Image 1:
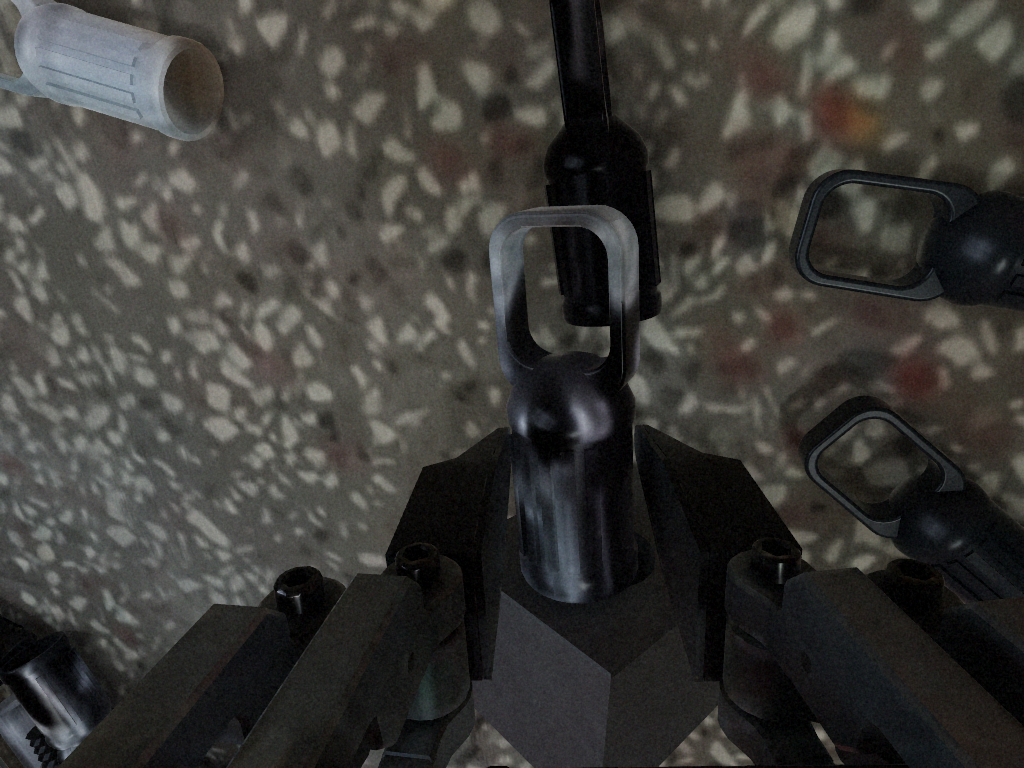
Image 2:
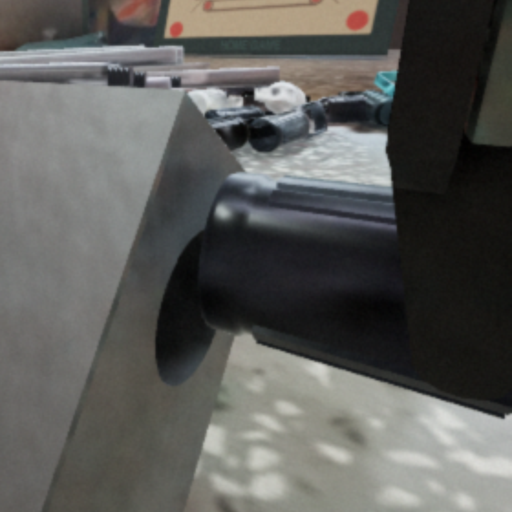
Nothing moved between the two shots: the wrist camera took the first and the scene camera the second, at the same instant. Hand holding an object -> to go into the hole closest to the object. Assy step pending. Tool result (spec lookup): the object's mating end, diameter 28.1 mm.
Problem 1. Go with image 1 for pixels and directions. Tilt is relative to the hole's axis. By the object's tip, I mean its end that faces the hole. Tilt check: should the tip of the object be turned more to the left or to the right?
left
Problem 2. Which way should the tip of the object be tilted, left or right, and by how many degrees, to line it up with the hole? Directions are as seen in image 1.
Left, 5 degrees
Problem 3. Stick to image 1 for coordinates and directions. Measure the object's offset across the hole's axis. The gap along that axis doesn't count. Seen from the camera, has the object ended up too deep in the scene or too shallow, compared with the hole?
Too shallow
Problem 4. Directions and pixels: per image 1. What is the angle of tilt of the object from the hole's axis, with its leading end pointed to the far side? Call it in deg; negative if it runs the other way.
1
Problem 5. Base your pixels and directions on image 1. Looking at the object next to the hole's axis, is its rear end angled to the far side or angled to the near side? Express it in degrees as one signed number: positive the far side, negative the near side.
-1
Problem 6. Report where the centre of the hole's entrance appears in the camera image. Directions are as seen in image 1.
(598, 552)
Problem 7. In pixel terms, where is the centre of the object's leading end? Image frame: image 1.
(578, 564)
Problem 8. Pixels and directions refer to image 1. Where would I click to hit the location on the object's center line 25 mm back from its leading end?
(574, 471)
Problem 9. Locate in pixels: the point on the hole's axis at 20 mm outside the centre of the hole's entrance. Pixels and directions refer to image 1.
(603, 482)
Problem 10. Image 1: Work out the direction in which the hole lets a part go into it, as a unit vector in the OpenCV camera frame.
[-0.02, 0.94, 0.35]
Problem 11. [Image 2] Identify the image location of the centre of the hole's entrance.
(195, 306)
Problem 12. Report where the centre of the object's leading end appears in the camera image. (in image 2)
(225, 249)
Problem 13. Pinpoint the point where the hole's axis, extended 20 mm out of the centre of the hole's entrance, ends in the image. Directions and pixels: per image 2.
(318, 350)
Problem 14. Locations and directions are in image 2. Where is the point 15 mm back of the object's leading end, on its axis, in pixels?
(322, 269)
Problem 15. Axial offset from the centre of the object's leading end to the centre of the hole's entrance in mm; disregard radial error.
3 mm
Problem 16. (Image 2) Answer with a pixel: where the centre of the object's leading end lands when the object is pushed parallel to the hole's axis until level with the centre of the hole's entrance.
(208, 244)
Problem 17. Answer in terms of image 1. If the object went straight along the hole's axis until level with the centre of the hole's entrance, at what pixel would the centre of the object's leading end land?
(578, 576)
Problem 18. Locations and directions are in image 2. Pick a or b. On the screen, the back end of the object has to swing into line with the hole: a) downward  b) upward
a
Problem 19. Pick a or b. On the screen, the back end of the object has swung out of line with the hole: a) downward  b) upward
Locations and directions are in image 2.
b
